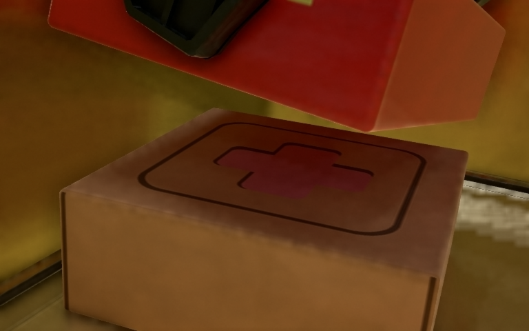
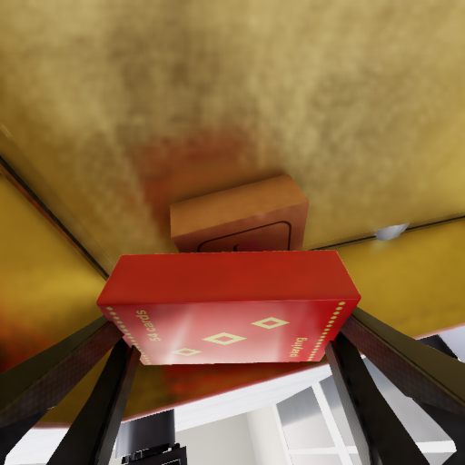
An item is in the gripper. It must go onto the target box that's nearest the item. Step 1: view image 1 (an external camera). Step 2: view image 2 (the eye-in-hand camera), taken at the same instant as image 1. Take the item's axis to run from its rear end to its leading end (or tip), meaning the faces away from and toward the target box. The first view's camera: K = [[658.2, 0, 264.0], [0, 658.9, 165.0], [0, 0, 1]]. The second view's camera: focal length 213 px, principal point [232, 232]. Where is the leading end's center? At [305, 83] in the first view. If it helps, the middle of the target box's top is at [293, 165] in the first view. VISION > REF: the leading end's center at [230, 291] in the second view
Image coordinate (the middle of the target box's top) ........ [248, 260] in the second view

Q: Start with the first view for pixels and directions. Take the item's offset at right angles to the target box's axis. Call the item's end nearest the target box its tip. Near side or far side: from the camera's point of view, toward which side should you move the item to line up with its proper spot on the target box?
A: Near side

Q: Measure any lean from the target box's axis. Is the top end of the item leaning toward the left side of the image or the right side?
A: Right side

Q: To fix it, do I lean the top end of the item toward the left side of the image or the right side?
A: Left side

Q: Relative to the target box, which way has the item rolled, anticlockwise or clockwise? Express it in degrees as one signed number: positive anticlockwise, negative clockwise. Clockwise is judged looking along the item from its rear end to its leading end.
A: -8.5

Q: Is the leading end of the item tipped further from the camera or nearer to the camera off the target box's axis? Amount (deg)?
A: Nearer, 8.5 deg

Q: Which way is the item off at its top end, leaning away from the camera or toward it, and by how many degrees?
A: Away from the camera, 8.5°
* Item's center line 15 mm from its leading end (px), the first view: [327, 7]
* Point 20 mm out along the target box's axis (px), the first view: [304, 57]
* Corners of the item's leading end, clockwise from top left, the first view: [42, 25], [277, 60], [476, 121], [369, 135]
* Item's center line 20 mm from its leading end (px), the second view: [230, 333]
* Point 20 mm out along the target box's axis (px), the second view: [260, 295]
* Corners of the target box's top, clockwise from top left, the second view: [169, 237], [311, 199], [299, 274], [205, 301]
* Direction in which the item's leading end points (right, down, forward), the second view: [-0.01, -0.64, 0.76]
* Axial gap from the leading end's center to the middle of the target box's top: 12 mm
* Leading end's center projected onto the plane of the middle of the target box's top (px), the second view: [225, 269]
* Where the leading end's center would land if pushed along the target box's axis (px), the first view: [299, 144]

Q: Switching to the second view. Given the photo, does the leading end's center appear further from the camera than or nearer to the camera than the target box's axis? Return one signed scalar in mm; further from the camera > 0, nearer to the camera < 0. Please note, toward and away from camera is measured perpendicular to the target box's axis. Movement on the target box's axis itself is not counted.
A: 2
